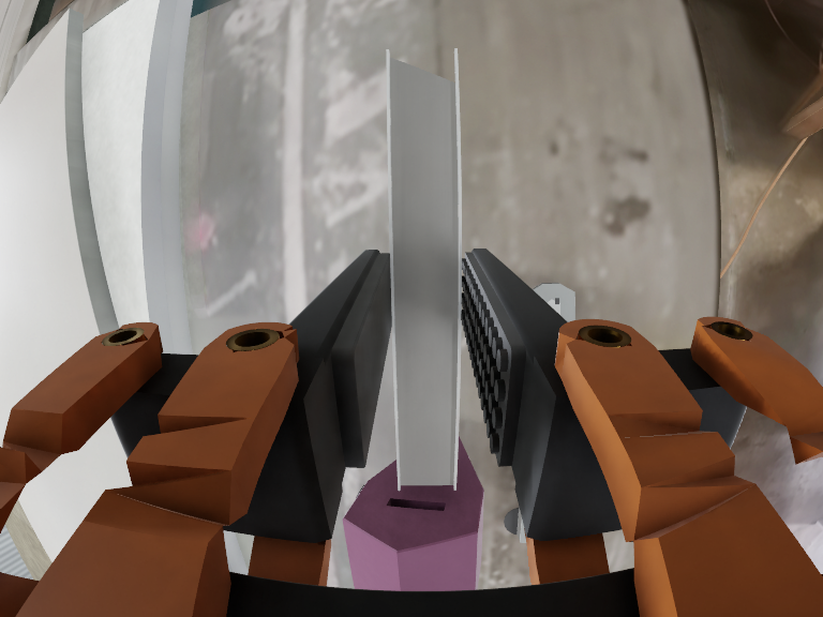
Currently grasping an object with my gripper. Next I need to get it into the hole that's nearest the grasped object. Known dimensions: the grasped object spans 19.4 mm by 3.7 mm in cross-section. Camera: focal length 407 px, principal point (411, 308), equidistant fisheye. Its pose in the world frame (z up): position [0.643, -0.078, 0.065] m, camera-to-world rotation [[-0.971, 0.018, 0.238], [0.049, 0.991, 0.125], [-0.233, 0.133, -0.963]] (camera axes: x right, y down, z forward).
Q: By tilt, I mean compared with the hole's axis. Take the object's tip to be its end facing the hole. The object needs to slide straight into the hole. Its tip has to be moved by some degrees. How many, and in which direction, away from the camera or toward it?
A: 6 degrees, toward the camera.
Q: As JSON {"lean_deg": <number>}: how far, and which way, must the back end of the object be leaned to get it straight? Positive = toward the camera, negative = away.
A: {"lean_deg": -6}
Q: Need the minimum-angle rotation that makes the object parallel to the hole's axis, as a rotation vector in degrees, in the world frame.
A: [5, 0, 3]
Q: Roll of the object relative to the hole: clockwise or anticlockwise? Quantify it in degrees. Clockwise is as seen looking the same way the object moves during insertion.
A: Anticlockwise, 12°
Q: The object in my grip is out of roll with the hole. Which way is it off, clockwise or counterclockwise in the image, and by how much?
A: Counterclockwise, by 12°.
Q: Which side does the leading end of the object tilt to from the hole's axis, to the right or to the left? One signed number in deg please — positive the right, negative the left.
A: -2
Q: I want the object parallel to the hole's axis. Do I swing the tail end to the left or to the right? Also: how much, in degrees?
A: Left, 2°
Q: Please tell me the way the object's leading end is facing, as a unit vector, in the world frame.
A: [0.05, 0.99, -0.10]
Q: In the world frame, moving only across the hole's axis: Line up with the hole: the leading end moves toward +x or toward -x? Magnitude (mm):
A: +x, 5.0 mm
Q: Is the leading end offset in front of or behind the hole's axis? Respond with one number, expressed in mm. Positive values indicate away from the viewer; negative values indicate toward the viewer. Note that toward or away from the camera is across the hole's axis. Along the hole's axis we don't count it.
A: -4.4
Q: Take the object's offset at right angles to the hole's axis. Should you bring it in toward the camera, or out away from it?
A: Out away from it
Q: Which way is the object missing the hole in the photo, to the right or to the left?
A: It's missing it to the right.
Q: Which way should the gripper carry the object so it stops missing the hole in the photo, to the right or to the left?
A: It should carry it to the left.
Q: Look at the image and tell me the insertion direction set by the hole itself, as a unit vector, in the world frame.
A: [0.00, 1.00, 0.00]
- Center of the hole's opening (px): (416, 504)
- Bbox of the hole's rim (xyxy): [386, 498, 446, 510]
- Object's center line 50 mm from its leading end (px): (426, 348)
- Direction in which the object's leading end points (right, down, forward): [0.02, 0.97, 0.23]
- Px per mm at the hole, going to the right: 2.8
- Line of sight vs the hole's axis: 55°
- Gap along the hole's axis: 10.1 mm
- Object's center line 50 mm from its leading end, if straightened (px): (420, 344)
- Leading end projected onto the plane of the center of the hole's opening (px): (428, 511)
